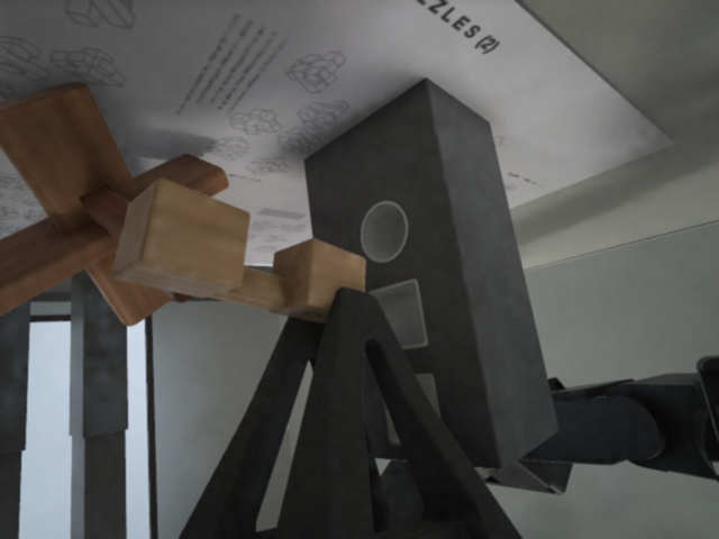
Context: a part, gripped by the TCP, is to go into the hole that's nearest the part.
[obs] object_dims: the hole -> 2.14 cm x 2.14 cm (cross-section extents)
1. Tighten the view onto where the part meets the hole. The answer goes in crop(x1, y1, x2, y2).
crop(50, 40, 490, 480)
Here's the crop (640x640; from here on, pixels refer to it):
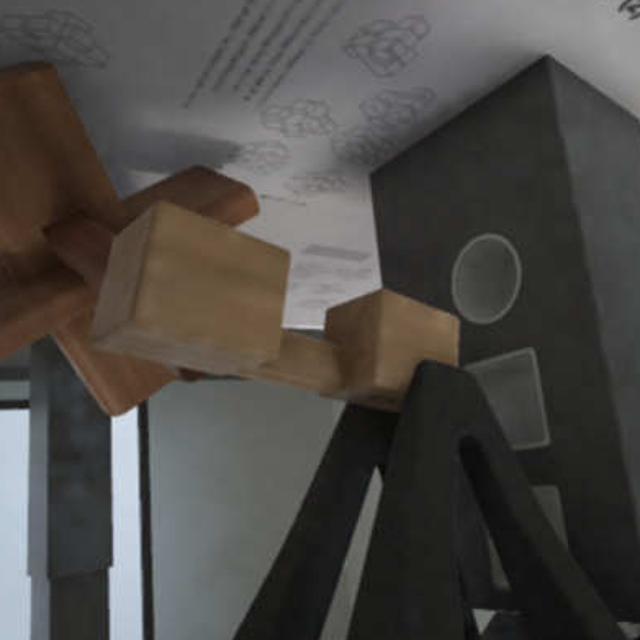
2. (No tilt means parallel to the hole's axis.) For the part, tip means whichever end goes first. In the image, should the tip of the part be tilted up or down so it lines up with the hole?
up
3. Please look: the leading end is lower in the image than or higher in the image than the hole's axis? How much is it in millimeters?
higher, 9 mm
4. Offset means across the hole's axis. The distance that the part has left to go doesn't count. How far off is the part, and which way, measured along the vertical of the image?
9 mm toward the top
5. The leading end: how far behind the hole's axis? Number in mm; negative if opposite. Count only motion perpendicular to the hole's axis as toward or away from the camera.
-1
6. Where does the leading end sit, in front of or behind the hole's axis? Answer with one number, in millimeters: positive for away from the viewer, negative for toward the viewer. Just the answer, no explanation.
-1
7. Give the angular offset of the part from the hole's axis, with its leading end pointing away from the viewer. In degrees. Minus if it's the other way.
-1
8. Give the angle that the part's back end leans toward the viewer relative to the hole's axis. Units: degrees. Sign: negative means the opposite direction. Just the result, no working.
-1
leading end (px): (428, 366)
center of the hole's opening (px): (503, 402)
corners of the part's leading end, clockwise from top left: (402, 333), (461, 316), (458, 404), (396, 413)
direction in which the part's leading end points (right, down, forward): [0.69, 0.25, 0.68]
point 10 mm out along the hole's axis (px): (477, 404)
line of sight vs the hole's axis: 38°
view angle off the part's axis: 48°
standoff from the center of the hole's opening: 27 mm
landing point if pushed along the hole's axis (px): (506, 368)
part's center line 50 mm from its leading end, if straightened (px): (196, 360)
